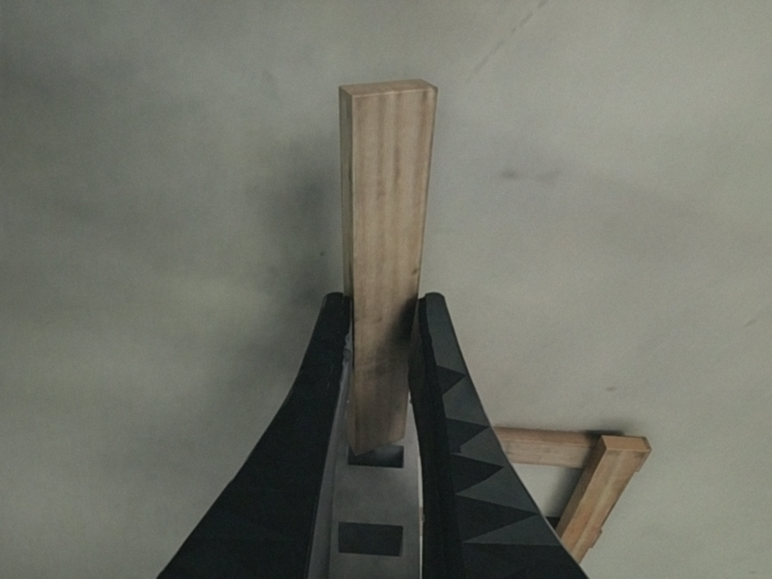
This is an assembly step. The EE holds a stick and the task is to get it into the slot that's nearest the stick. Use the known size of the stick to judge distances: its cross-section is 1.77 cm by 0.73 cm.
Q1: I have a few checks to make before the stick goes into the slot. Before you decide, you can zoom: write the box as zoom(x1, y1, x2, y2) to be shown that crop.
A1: zoom(270, 250, 520, 500)
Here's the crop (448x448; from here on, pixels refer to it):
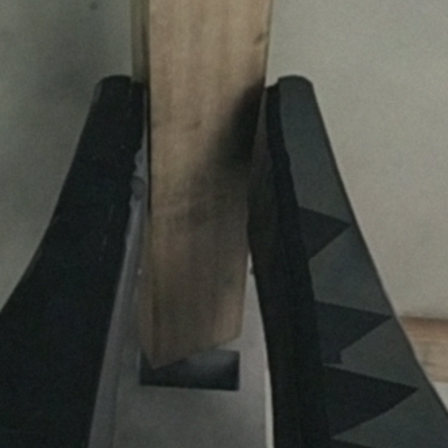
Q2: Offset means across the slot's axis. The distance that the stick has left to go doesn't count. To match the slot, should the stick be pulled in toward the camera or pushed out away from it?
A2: Pulled in
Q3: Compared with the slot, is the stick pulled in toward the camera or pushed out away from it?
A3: Pushed out
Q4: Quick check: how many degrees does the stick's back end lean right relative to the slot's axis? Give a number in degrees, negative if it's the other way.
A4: -1
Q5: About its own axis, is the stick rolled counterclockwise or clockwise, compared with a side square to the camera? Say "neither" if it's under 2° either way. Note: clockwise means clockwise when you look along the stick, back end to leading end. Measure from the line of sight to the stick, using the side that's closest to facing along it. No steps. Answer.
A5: Counterclockwise
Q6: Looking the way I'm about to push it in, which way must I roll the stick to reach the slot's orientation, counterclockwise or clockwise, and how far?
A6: Clockwise, 27°.
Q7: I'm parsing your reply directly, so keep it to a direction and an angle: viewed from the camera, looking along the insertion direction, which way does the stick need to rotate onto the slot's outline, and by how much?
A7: clockwise 27°
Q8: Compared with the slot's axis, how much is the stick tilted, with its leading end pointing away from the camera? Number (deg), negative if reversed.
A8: 1
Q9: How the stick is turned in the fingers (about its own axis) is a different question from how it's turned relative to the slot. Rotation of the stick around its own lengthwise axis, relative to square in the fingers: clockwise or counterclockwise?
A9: Counterclockwise
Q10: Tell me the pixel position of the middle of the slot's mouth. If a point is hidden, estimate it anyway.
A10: (188, 367)
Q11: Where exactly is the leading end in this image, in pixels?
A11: (190, 338)
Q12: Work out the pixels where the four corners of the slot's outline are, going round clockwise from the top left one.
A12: (139, 344), (240, 350), (239, 391), (134, 384)
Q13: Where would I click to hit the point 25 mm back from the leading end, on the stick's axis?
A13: (193, 246)
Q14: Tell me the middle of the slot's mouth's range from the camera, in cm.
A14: 16.6 cm
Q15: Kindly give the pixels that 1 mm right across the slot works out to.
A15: 5.4
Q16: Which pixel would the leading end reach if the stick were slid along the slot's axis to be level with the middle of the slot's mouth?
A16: (188, 360)
